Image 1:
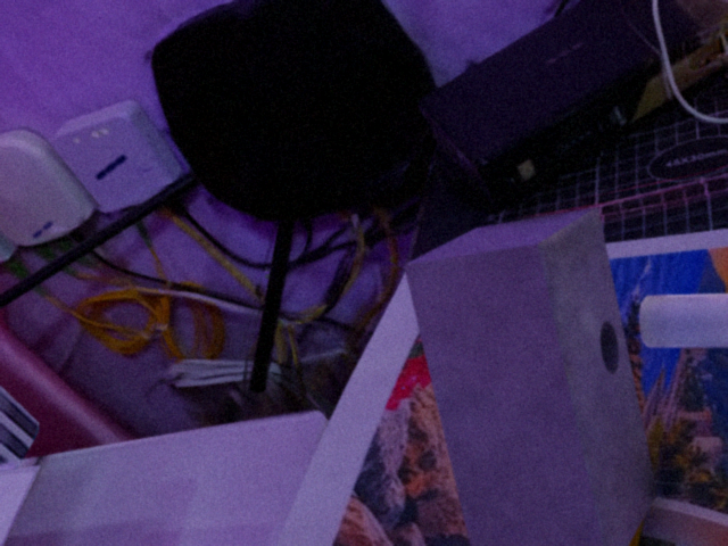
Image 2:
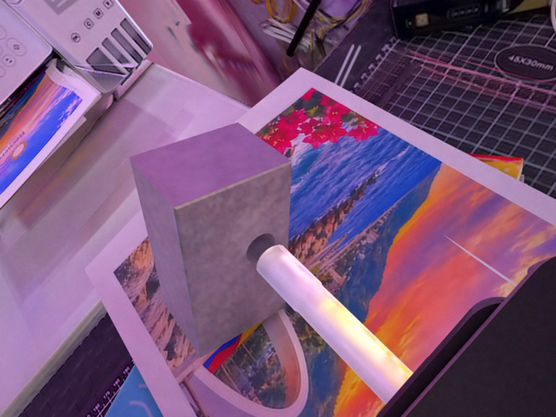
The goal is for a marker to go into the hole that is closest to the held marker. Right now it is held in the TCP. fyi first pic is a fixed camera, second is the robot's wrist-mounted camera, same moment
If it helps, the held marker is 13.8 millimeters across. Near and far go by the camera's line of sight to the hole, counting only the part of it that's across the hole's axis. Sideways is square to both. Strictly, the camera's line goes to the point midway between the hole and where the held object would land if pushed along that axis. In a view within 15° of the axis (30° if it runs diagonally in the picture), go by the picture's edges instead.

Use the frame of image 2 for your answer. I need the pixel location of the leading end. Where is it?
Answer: (268, 256)

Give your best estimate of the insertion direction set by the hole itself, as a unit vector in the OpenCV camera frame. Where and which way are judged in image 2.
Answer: [-0.60, -0.51, 0.62]

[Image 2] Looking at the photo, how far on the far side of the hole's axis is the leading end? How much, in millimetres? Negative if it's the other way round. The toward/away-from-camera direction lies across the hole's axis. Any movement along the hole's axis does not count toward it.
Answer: -9.0

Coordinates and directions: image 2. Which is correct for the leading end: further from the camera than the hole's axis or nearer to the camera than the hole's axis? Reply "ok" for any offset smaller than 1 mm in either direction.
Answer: nearer

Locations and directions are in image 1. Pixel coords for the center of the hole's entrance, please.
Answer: (609, 347)

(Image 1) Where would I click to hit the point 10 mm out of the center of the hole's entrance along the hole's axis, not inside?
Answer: (645, 344)

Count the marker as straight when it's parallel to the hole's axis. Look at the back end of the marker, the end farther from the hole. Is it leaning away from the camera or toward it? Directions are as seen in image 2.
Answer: Away

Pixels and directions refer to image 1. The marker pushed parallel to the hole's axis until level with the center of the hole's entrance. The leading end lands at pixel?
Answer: (599, 326)

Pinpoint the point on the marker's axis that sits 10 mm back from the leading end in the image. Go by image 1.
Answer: (682, 320)

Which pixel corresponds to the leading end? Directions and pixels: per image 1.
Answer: (643, 321)

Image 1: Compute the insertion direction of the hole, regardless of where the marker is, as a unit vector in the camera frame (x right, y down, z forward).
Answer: [-0.84, 0.13, 0.53]

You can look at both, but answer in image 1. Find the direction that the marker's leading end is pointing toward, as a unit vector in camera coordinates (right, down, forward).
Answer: [-0.89, 0.04, 0.46]

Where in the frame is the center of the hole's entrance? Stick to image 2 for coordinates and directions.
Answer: (260, 248)

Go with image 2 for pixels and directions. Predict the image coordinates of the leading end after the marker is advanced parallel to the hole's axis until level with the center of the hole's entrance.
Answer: (251, 239)

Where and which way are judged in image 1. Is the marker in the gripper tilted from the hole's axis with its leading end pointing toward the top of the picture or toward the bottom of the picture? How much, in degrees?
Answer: 4.9° up

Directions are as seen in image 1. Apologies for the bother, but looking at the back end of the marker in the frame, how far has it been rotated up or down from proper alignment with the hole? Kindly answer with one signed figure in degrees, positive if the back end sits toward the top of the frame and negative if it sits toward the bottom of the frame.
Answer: -4.9°

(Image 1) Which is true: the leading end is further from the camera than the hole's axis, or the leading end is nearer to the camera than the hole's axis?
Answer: nearer

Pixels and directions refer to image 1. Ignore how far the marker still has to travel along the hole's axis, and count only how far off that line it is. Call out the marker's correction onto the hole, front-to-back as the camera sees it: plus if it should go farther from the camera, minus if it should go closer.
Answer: +6.6 mm
